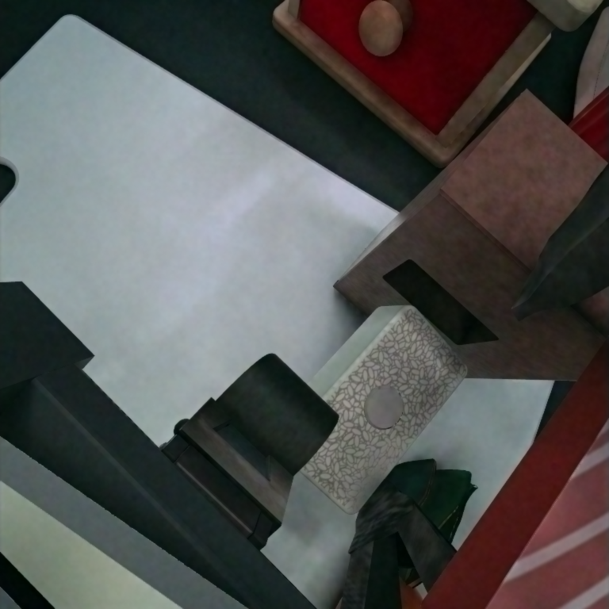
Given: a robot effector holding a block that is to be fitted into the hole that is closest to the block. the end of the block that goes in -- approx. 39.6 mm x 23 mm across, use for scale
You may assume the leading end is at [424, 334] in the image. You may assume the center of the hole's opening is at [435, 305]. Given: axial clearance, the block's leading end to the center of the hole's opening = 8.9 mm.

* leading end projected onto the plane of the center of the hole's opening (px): [436, 319]
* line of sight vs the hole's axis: 63 deg
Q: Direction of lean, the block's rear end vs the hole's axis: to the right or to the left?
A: left
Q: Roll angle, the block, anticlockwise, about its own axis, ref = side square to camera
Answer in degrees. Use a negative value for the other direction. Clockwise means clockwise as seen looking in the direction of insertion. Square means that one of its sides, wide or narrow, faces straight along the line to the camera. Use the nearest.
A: -28
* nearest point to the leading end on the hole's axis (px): [423, 322]
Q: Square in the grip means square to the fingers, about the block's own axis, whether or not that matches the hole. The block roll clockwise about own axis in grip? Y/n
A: yes
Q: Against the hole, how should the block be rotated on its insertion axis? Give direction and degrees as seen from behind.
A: Anticlockwise 11°
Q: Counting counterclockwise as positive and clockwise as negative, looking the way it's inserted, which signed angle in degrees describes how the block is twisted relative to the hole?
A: -11°
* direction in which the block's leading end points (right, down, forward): [0.67, -0.71, 0.23]
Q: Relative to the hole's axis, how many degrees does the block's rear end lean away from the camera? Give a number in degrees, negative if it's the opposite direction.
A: +1
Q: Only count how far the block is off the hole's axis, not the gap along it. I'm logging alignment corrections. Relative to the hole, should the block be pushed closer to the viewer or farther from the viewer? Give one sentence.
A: It should be pushed closer to the viewer.
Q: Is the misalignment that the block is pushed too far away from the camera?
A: Yes
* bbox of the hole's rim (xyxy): [381, 258, 500, 345]
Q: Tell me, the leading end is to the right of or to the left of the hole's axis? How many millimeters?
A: 3 mm right
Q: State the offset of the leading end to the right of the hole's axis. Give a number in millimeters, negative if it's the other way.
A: +3
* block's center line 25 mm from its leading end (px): [387, 380]
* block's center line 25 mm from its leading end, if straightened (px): [389, 381]
